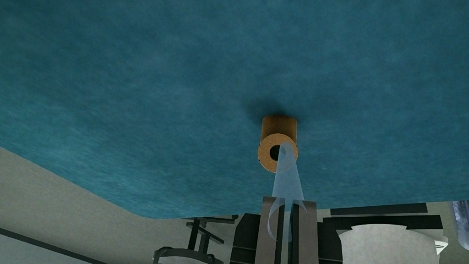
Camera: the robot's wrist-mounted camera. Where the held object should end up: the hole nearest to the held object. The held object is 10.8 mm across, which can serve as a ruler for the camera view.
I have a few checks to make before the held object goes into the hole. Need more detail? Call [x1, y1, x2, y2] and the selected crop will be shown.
[240, 90, 340, 190]
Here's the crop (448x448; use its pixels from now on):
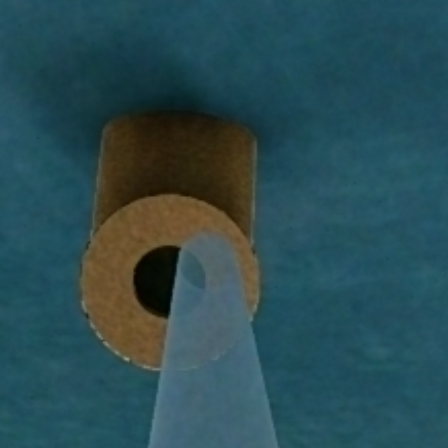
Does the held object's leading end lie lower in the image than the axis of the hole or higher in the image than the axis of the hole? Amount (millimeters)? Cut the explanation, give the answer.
5 mm higher
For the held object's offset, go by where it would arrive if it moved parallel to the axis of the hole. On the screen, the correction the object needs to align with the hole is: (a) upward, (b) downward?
(b) downward
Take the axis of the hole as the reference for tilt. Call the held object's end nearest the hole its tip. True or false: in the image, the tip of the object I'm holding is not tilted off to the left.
True
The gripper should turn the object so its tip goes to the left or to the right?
So the tip goes to the left.
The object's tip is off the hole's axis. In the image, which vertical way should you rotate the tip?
Down
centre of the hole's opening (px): x=168, y=282
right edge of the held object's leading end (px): x=236, y=261
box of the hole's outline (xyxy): [132, 245, 205, 318]
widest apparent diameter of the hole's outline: 74 px
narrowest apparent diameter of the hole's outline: 72 px
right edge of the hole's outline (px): x=206, y=282
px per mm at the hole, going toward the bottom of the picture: 5.1
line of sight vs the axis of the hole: 3.5 degrees
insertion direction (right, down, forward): [0.14, 0.01, 0.99]
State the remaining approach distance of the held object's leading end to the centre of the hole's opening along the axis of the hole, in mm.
Can't tell exactly when looking along the axis: probably 0 to 26 mm. A look from the side would help.
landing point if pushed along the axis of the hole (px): x=206, y=258
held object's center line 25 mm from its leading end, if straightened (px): x=211, y=267
